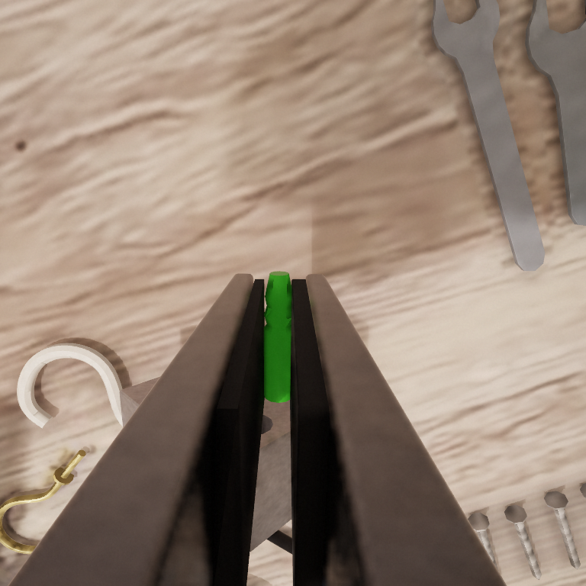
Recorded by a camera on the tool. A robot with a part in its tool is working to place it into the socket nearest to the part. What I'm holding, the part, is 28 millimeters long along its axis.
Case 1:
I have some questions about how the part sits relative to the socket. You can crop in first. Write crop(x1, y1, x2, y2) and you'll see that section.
crop(90, 240, 410, 560)
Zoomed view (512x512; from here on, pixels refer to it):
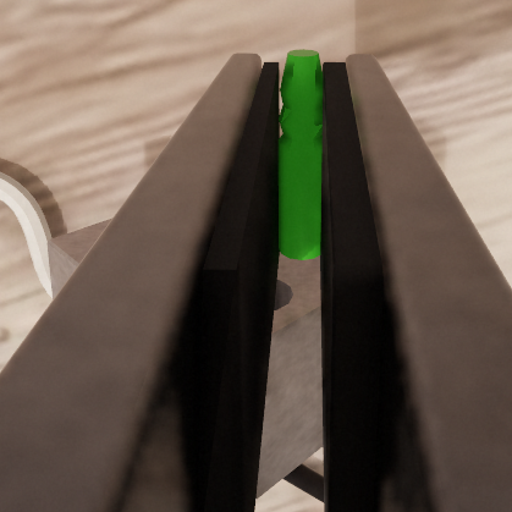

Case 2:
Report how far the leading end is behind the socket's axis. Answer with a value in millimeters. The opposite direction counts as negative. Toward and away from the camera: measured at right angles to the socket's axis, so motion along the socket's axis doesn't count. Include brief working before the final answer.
Leading end at (302, 247), socket at (263, 294)
Gap along the axis ≈ 11.5 mm
Pushed straight in, it lands at (301, 319)
Its miss has a component of 25.6 px toward the viewer
Scale that way ≈ 3.95 px/mm
Offset = 25.6 / 3.95 = 6.5 mm
So: -6.5

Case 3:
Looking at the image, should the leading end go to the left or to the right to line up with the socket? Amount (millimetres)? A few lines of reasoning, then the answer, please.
Leading end at (302, 247), socket at (263, 294)
Gap along the axis ≈ 11.5 mm
Pushed straight in, it lands at (301, 319)
Its miss has a component of 38.2 px to the right
Scale that way ≈ 6.73 px/mm
Offset = 38.2 / 6.73 = 5.7 mm
So: 5.7 mm left

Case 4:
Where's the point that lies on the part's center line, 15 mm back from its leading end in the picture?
(302, 147)

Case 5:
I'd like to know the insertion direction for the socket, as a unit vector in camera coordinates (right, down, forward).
[-0.02, 0.96, 0.26]
